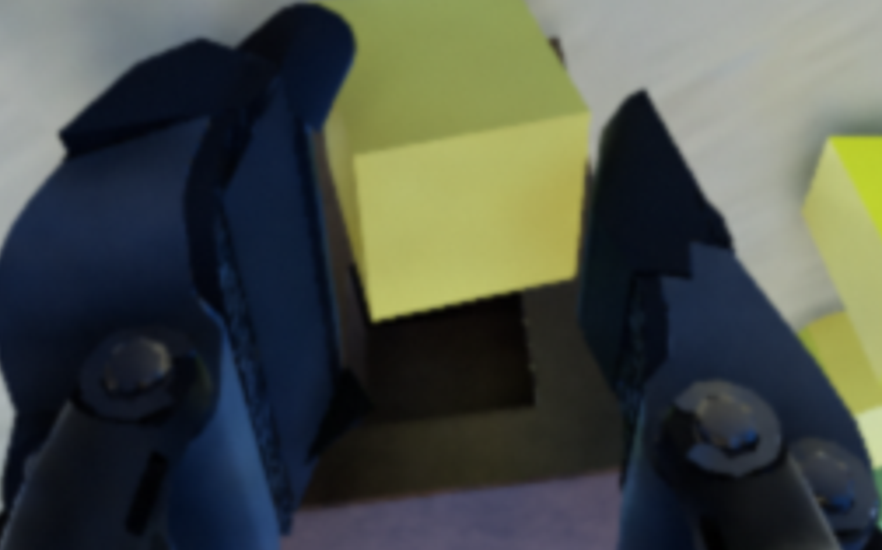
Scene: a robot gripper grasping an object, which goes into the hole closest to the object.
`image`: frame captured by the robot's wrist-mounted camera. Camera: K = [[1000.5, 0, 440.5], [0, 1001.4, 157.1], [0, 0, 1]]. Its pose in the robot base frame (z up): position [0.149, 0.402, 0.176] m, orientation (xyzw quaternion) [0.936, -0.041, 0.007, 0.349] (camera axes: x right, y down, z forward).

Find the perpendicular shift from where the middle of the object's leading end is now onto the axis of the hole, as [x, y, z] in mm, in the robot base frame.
[-4.7, -0.3, 0.2]
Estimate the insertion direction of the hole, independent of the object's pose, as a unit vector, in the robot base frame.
[0.06, -1.00, 0.00]
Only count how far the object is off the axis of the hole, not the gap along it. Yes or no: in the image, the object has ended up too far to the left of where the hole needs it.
No
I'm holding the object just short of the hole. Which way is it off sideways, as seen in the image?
Right.
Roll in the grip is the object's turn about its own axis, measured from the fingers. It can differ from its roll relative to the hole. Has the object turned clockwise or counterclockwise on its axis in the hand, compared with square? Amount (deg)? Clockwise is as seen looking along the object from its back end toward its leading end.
counterclockwise, 16.5 deg
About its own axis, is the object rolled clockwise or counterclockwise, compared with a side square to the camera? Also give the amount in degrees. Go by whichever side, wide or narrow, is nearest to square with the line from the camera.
counterclockwise, 14.1 deg
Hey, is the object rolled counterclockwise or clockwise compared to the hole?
counterclockwise
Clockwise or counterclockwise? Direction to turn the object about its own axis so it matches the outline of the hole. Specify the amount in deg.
clockwise, 11.8 deg
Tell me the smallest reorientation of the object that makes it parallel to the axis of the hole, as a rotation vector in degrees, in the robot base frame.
[-1, 0, 7]
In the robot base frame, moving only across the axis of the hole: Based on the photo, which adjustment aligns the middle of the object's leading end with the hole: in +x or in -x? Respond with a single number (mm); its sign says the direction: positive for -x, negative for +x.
4.7
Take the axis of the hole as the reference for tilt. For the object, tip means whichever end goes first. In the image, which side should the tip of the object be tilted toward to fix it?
Right
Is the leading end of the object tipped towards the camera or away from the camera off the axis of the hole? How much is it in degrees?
away, 1.8 deg
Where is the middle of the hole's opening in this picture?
[434, 329]
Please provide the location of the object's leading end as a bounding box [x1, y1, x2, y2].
[328, 128, 575, 321]
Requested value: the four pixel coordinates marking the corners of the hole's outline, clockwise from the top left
[347, 265], [513, 243], [538, 405], [343, 430]
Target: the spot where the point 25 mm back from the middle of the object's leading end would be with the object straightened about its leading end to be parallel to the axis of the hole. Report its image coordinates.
[417, 73]
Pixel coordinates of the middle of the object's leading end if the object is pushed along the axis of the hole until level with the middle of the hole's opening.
[464, 324]
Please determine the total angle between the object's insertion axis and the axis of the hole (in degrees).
6.8 deg
